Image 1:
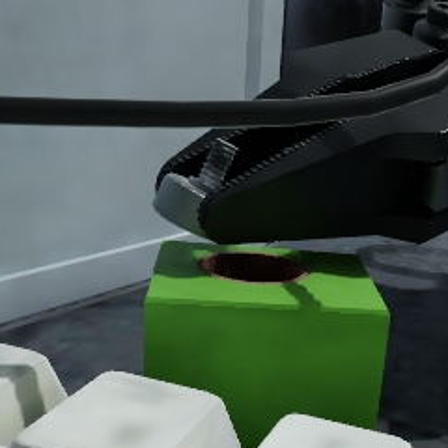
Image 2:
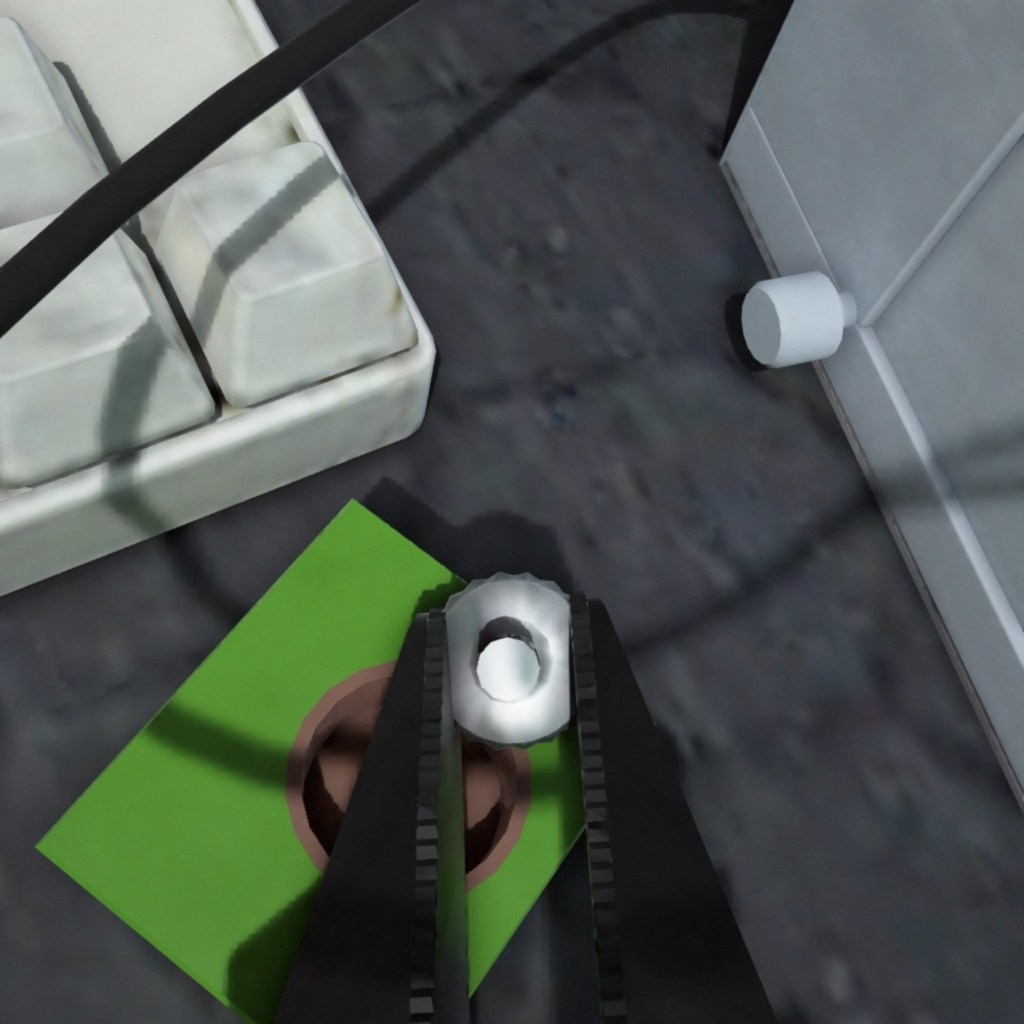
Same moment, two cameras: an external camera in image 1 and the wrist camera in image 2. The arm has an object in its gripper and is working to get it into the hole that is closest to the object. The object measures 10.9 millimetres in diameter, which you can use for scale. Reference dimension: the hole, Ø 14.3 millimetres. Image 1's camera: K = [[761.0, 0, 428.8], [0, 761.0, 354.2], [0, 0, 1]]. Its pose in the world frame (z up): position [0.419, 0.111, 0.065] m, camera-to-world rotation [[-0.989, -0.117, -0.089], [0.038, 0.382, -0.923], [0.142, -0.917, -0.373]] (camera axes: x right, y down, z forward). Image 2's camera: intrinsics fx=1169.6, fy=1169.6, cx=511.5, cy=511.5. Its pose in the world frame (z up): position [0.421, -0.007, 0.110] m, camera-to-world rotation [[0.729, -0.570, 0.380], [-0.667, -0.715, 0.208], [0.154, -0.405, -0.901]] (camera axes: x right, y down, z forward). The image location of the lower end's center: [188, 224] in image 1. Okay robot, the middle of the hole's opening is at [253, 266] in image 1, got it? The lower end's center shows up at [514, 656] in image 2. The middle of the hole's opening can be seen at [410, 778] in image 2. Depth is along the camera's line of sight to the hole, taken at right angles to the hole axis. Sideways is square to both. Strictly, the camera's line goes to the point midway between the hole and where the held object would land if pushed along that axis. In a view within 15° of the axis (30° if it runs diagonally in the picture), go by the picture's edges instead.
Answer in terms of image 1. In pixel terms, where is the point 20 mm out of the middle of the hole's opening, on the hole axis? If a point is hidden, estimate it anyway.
[261, 127]
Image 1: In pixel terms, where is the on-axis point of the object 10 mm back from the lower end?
[218, 161]
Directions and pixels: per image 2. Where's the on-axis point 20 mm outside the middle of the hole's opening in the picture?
[440, 701]
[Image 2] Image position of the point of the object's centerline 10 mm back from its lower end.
[509, 666]
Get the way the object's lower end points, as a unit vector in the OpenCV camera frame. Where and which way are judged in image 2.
[0.03, 0.07, 1.00]
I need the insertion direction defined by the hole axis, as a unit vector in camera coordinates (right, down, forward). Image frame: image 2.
[-0.15, 0.41, 0.90]
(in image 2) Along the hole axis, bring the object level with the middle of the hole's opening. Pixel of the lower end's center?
[502, 678]
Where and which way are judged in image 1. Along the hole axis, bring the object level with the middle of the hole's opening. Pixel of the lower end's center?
[187, 260]
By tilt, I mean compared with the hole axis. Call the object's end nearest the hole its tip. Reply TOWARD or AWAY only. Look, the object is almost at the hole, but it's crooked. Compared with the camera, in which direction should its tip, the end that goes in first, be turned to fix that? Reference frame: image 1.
AWAY
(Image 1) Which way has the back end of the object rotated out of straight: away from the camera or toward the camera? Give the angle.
Away from the camera, 4°
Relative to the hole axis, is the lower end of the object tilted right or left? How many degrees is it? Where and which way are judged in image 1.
22 degrees left
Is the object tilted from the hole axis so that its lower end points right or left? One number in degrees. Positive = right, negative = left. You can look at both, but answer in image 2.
1
